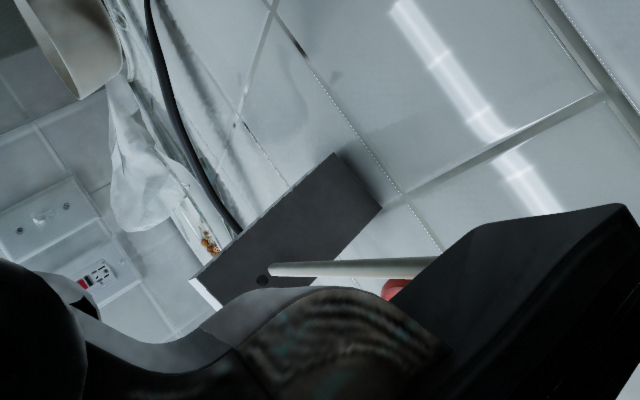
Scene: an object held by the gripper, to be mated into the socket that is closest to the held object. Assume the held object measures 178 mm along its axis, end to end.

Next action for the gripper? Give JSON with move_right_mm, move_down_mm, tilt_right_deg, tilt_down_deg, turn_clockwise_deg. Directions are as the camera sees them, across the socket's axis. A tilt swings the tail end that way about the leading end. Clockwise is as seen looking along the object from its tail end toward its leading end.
{"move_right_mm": 3.3, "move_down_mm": 3.1, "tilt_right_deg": -1, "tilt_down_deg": -3, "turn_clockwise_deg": 0}
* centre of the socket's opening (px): (262, 280)
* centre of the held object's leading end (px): (274, 269)
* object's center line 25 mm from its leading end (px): (294, 269)
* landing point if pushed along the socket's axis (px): (255, 273)
